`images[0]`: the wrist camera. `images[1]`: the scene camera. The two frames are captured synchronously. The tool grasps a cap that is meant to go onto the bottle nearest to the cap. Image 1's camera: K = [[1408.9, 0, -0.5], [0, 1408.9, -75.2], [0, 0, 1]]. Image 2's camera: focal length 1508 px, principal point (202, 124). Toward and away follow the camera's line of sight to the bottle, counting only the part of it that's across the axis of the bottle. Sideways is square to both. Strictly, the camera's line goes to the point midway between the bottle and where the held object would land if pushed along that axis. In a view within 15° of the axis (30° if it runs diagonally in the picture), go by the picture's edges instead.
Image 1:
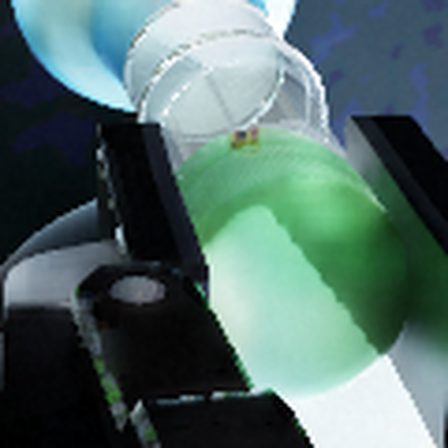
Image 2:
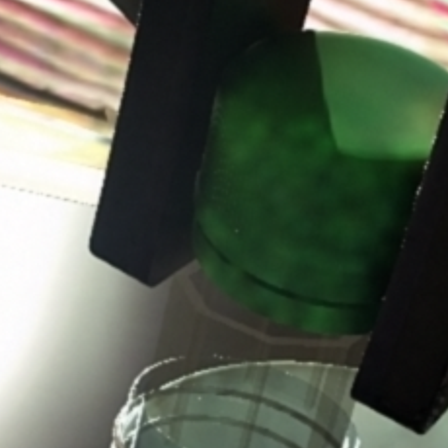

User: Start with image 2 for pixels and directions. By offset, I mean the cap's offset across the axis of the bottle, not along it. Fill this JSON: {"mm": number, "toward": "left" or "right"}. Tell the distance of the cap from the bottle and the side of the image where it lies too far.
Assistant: {"mm": 2.8, "toward": "right"}
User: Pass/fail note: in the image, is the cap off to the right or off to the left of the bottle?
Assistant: Off to the right
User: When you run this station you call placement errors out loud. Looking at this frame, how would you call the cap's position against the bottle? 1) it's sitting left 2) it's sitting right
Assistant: 2
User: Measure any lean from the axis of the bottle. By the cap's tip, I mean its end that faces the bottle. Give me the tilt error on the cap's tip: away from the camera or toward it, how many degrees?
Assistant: Away from the camera, 13°
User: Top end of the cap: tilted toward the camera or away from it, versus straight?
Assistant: Toward
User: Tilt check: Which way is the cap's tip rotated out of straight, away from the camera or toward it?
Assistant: The tip is rotated 13° away from the camera.
